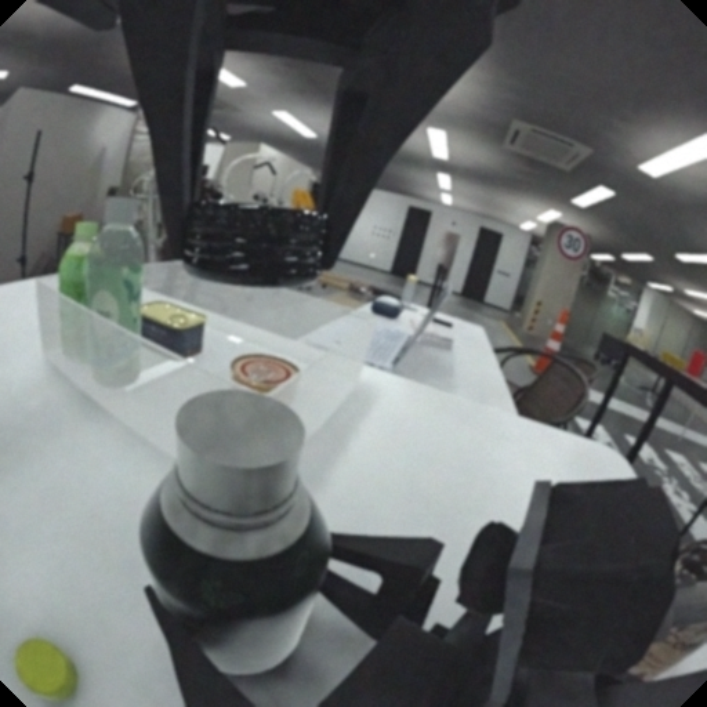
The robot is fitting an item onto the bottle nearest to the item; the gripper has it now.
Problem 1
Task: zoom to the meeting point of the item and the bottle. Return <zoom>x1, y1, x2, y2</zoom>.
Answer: <zoom>130, 190, 500, 560</zoom>
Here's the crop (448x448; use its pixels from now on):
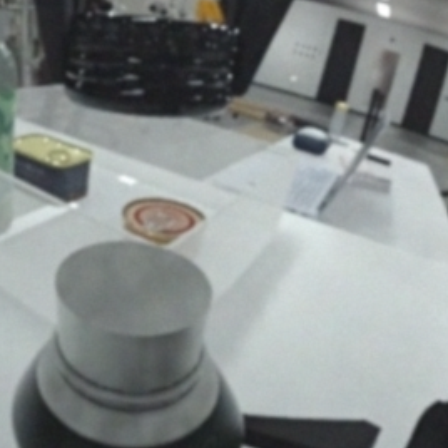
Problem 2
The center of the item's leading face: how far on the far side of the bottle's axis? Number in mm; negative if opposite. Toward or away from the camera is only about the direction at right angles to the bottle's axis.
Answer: 21.3
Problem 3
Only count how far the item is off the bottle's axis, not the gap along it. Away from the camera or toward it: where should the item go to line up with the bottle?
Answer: Toward it
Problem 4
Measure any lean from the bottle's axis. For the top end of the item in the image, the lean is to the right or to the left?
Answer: left
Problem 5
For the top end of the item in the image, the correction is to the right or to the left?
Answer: right
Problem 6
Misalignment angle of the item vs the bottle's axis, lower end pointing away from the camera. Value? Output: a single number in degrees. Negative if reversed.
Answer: 1.3
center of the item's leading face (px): (147, 99)
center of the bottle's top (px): (134, 280)
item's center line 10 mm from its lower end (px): (152, 56)
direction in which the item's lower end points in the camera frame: [-0.17, 0.91, 0.38]
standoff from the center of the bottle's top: 33.7 mm
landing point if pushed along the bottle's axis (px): (129, 231)
